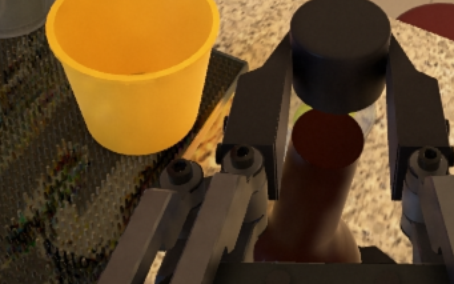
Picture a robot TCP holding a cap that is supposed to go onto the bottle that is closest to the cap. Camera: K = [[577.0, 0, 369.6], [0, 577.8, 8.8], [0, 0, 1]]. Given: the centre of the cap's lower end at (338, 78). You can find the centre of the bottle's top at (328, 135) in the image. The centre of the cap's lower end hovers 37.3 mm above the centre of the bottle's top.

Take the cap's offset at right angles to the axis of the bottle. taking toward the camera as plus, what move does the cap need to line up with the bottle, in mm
-4.3 mm
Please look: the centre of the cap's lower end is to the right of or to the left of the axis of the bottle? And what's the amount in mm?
left, 2.1 mm
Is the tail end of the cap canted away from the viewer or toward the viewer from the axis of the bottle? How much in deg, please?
away, 2°
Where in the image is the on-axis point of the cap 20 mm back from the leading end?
(340, 32)
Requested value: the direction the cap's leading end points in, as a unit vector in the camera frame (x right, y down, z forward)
[-0.06, 0.78, 0.62]
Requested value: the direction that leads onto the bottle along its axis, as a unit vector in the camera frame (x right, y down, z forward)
[-0.21, 0.73, 0.65]
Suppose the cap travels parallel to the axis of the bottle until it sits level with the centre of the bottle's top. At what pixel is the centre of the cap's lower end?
(320, 143)
